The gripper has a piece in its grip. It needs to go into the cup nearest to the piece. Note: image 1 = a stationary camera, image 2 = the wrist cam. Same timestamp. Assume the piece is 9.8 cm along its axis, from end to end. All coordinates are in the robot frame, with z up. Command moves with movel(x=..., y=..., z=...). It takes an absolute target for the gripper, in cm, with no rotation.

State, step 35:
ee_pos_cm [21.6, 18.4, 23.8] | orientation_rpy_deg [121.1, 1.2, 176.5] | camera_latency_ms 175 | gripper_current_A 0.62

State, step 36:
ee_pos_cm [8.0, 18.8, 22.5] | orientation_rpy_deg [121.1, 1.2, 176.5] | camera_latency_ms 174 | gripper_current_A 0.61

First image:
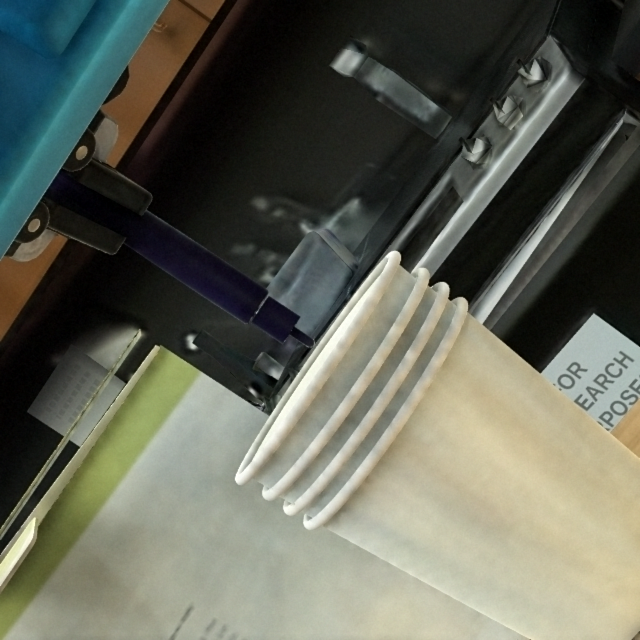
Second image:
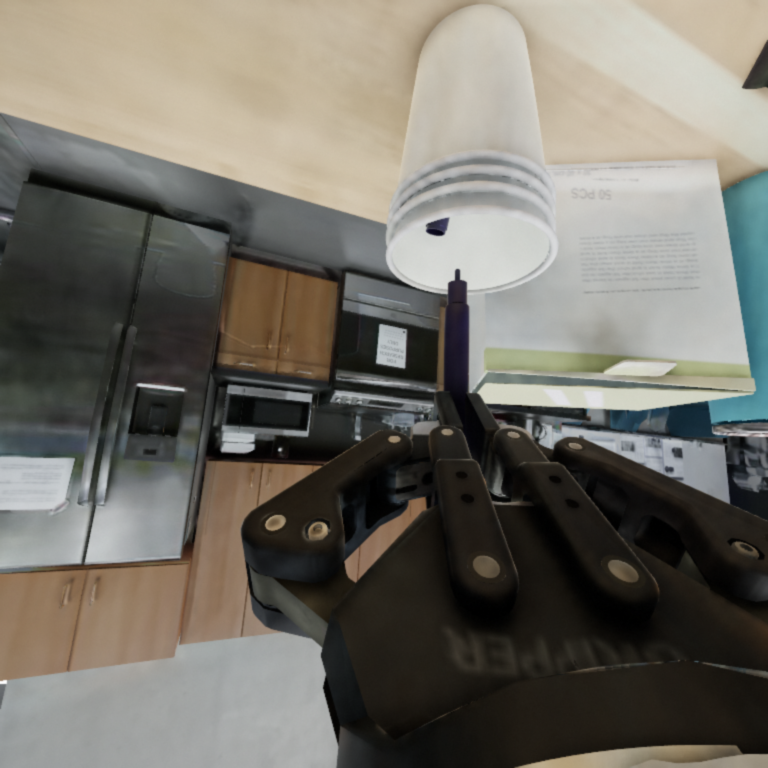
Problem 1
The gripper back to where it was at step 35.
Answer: movel(x=21.6, y=18.4, z=23.8)
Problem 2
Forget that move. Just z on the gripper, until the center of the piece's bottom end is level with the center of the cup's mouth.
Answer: movel(x=8.0, y=18.8, z=22.2)
